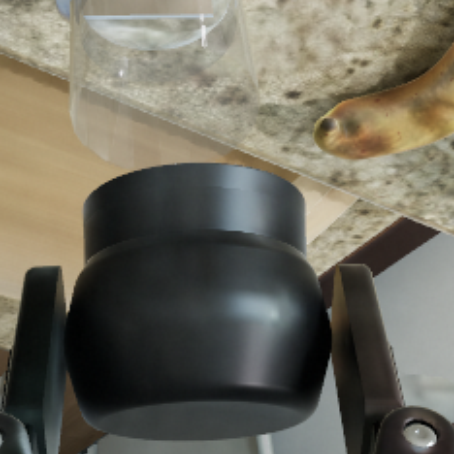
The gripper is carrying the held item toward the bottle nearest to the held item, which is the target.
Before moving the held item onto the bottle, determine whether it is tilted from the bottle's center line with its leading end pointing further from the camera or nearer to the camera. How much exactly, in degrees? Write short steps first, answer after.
If it were straight, the held item would be seen about 55° from end-on
It's seen about 67° from end-on
Its tail end leans 67 - 55 = 12° further from the camera, so its leading end points nearer to the camera
Answer: nearer, 12°
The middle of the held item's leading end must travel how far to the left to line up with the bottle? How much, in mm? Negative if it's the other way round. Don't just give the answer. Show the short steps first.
Leading end at (194, 210), bottle at (166, 116)
Gap along the axis ≈ 23.4 mm
Pushed straight on, it lands at (185, 127)
Its miss has a component of 17.9 px to the right
Scale that way ≈ 4.32 px/mm
Offset = 17.9 / 4.32 = 4.1 mm
Answer: 4.1
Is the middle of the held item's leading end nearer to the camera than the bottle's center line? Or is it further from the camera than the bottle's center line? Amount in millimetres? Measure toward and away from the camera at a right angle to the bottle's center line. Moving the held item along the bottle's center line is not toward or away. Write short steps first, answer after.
Leading end at (194, 210), bottle at (166, 116)
Gap along the axis ≈ 23.4 mm
Pushed straight on, it lands at (185, 127)
Its miss has a component of 12.6 px further from the camera
Scale that way ≈ 2.81 px/mm
Offset = 12.6 / 2.81 = 4.5 mm
Answer: further, 4.5 mm
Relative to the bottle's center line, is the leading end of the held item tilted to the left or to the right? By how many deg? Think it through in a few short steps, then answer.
Leading end at (194, 210)
30 mm back along its center line: (198, 354)
If it were straight, that would be at (208, 341)
The difference has a component of 11.4 px to the left
At about 5.19 px/mm, that's 11.4 / 5.19 = 2.2 mm
Its tail end leans asin(2.2 / 30) = 4° that way, so its leading end points to the right
Answer: right, 4°
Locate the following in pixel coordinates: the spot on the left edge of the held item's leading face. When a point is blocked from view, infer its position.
(83, 214)
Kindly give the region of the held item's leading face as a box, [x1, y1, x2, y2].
[83, 161, 305, 250]
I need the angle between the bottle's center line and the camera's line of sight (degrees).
49°
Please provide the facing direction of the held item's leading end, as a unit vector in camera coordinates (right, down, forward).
[-0.03, -0.83, 0.55]
